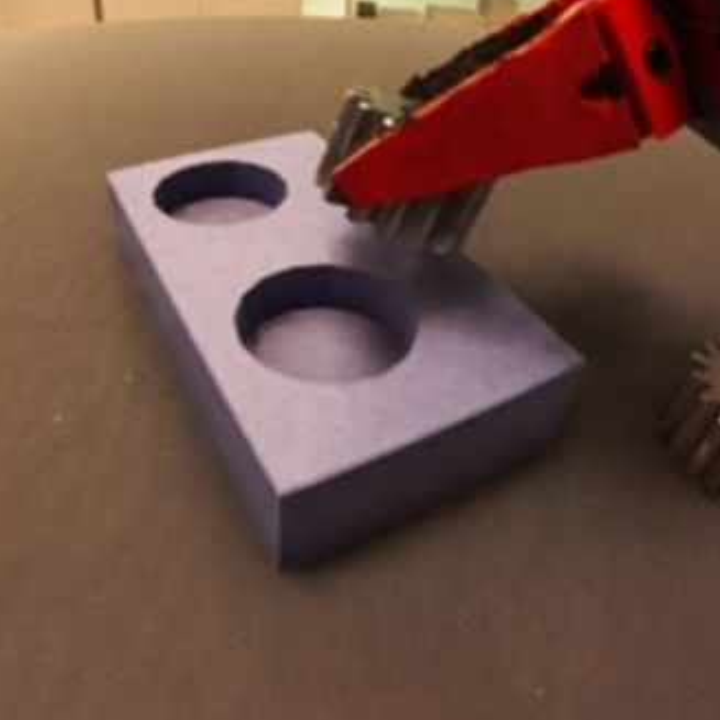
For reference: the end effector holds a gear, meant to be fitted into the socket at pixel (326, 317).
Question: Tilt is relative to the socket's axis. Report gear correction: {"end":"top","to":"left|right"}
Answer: {"end":"top","to":"left"}
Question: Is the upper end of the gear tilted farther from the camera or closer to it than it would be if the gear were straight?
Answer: farther
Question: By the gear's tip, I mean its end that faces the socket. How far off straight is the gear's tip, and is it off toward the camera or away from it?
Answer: 7°, toward the camera
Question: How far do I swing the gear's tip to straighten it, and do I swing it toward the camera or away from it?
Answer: 7°, away from the camera
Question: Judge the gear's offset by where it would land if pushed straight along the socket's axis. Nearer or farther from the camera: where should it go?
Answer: nearer
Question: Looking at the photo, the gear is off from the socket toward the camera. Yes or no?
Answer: No
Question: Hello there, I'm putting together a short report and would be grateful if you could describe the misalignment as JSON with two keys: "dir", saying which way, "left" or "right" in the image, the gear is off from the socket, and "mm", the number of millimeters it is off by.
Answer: {"dir": "right", "mm": 13}
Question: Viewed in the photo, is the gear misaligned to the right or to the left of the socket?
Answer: Right
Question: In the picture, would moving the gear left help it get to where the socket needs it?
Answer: Yes
